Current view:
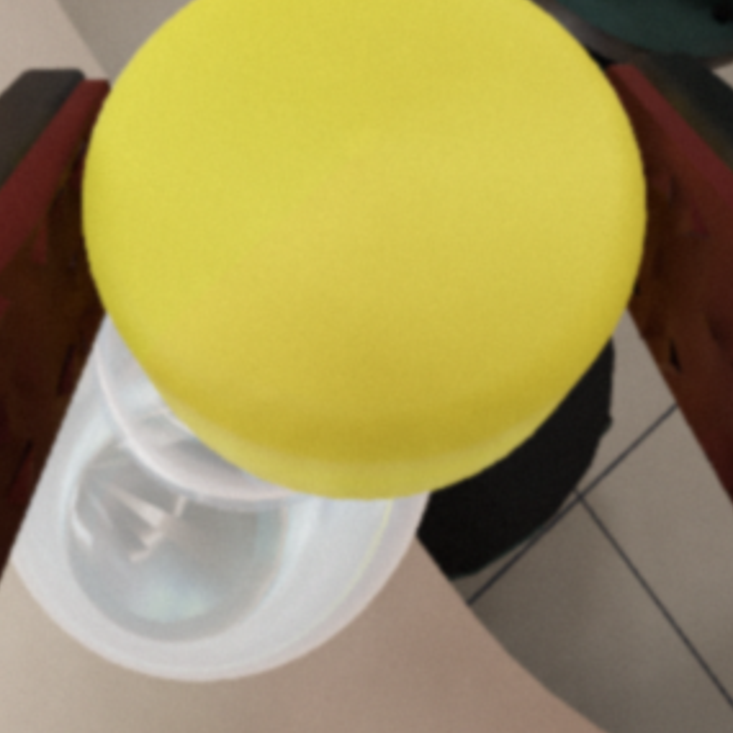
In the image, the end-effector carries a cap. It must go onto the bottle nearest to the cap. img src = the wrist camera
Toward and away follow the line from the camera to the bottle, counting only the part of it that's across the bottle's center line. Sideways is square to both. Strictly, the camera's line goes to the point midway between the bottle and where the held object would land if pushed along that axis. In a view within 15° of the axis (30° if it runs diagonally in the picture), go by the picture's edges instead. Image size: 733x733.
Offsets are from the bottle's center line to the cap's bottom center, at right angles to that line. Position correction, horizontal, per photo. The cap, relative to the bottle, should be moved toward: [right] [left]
Left
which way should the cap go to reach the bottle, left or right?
left
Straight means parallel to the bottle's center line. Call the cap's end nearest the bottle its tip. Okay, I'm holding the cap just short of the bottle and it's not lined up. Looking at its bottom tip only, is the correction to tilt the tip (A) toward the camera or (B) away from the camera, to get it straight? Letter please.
A
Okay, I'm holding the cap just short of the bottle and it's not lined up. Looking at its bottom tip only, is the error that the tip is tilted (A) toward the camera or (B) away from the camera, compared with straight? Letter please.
B
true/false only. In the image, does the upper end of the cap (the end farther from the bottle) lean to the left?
true
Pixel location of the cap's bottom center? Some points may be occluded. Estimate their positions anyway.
[359, 242]
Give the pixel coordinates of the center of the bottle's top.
[276, 283]
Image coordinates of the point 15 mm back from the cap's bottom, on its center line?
[363, 161]
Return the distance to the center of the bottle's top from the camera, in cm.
8.7 cm
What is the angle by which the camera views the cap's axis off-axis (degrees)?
22 degrees
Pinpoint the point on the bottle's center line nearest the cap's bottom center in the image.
[303, 215]
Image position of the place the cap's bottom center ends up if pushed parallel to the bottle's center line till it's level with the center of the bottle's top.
[322, 306]
